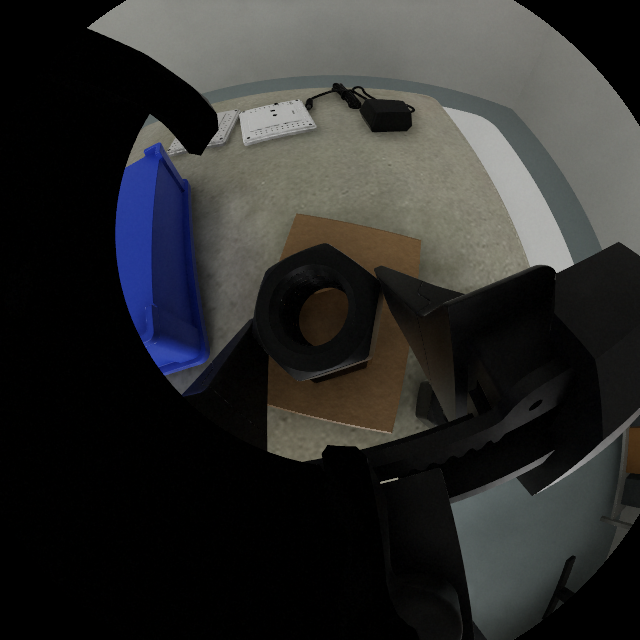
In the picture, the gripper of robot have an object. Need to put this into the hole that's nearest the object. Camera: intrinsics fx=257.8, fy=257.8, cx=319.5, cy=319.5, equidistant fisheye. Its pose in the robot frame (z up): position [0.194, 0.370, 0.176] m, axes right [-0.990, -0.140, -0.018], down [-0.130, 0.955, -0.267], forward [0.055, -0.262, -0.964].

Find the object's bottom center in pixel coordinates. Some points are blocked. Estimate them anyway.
x=328, y=318

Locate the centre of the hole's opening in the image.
x=328, y=327

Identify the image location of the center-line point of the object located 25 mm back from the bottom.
x=313, y=310

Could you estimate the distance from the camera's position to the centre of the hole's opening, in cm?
14.6 cm

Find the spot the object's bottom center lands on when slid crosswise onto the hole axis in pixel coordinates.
x=328, y=321

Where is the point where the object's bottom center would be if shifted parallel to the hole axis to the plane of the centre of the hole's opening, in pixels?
x=327, y=325

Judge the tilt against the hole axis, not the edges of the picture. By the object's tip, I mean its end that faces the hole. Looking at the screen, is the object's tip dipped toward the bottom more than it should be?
No

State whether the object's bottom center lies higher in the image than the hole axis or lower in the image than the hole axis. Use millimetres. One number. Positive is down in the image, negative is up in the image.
-1.1

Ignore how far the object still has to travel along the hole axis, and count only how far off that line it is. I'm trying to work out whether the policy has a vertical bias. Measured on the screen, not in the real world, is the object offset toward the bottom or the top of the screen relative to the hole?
Top

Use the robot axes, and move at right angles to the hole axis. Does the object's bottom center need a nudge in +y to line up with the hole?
yes

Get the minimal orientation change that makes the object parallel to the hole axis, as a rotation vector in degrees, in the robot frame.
[9, -15, 0]

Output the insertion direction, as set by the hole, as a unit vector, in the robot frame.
[0.00, 0.00, -1.00]

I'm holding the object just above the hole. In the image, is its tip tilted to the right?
Yes

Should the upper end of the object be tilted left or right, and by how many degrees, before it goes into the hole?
Right, 16 degrees
